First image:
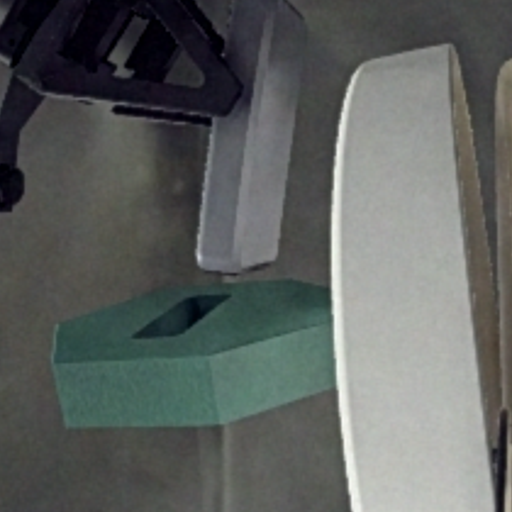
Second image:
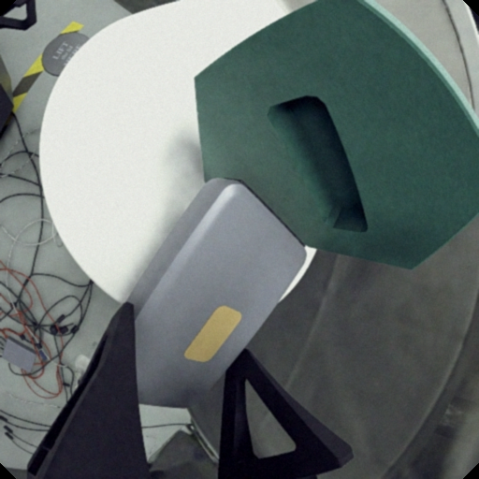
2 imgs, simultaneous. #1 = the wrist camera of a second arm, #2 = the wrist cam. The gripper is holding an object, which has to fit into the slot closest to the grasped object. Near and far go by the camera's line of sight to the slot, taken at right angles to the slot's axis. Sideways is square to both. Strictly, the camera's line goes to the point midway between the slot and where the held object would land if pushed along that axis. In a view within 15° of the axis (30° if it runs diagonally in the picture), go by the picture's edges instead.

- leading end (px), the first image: [238, 269]
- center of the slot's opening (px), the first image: [184, 314]
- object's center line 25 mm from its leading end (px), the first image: [244, 212]
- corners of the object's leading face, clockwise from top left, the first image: [201, 272], [240, 263], [270, 267], [235, 276]
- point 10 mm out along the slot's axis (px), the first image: [180, 292]
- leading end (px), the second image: [270, 214]
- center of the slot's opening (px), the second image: [326, 176]
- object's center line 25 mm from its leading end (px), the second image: [239, 259]
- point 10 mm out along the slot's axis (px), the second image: [317, 193]
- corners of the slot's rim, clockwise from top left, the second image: [262, 109], [319, 92], [369, 233], [326, 227]
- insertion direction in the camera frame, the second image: [0.55, -0.78, 0.30]
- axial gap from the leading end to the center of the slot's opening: 16.4 mm
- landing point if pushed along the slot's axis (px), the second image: [286, 190]
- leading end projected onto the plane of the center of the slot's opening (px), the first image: [242, 306]
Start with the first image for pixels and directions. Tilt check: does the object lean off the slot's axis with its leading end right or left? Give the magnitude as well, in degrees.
13.2° left
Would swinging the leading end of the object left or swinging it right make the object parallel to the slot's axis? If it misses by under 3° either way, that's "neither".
right
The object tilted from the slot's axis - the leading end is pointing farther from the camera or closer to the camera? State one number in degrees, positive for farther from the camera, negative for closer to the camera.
-4.0
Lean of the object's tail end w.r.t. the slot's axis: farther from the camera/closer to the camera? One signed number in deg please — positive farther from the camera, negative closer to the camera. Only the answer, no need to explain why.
4.0
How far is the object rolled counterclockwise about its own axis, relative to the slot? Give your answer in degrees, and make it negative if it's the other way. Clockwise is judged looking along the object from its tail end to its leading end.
1.2
